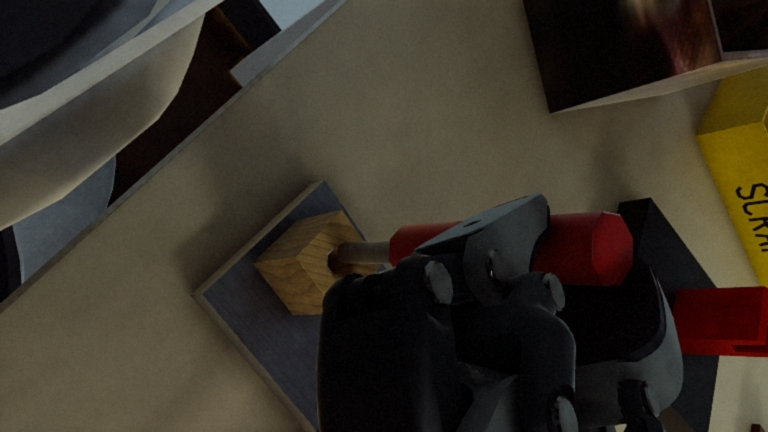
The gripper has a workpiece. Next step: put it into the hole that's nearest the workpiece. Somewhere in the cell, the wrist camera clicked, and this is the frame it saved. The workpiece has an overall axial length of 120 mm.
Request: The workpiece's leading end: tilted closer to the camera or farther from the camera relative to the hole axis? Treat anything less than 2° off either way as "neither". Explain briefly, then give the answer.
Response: If it were straight, the workpiece would be seen about 37° from end-on
It's seen about 33° from end-on
Its back end leans 37 - 33 = 4° closer to the camera, so its leading end points farther from the camera
=> farther
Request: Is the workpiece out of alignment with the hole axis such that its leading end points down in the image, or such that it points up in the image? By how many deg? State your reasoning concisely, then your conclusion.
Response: Leading end at x=345, y=252
50 mm back along its center line: x=426, y=251
If it were straight, that would be at x=432, y=240
The difference has a component of 10.4 px down in the image
At about 2.96 px/mm, that's 10.4 / 2.96 = 3.5 mm
Its back end leans asin(3.5 / 50) = 4° that way, so its leading end points up in the image
=> up, 4°
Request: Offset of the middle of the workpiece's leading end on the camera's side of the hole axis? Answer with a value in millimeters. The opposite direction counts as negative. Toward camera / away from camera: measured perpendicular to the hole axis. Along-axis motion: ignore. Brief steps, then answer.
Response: Leading end at x=345, y=252, hole at x=340, y=261
Gap along the axis ≈ 1.0 mm
Pushed straight in, it lands at x=343, y=252
Its miss has a component of 4.3 px farther from the camera
Scale that way ≈ 2.0 px/mm
Offset = 4.3 / 2.0 = 2.2 mm
=> -2.2
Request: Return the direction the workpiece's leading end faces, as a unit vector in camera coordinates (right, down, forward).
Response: [-0.60, 0.06, 0.80]
